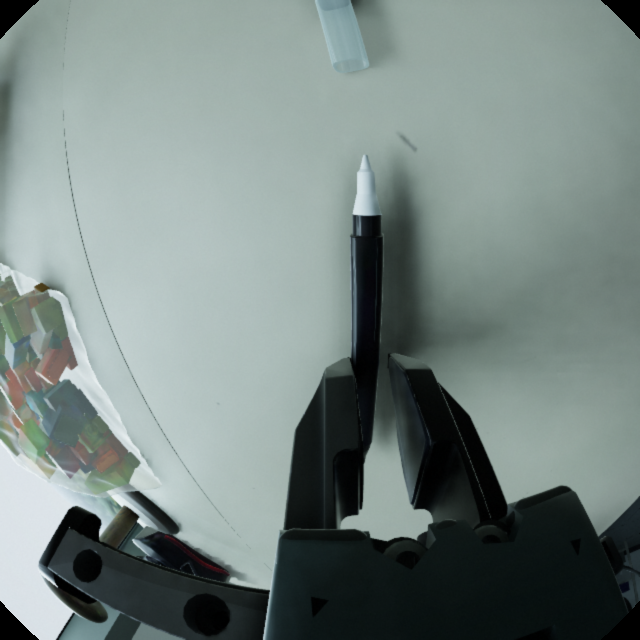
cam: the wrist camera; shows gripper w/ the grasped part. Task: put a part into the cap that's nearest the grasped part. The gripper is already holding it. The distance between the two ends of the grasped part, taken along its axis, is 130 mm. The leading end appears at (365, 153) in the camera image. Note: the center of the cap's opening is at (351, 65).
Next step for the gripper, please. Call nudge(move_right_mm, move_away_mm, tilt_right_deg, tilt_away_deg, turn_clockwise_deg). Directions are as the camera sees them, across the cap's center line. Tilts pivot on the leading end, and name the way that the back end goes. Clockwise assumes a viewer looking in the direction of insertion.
nudge(1.6, 3.6, 8, 0, 0)
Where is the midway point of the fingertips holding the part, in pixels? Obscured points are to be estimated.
(364, 362)
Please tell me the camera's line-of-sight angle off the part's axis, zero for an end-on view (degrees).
84 degrees
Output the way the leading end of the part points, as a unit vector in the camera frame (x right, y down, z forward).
[-0.05, -0.90, -0.44]
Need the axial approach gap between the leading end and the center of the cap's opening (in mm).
29.2 mm
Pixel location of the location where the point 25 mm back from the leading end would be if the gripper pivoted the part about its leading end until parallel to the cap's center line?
(379, 239)
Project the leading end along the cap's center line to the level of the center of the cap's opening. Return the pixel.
(344, 62)
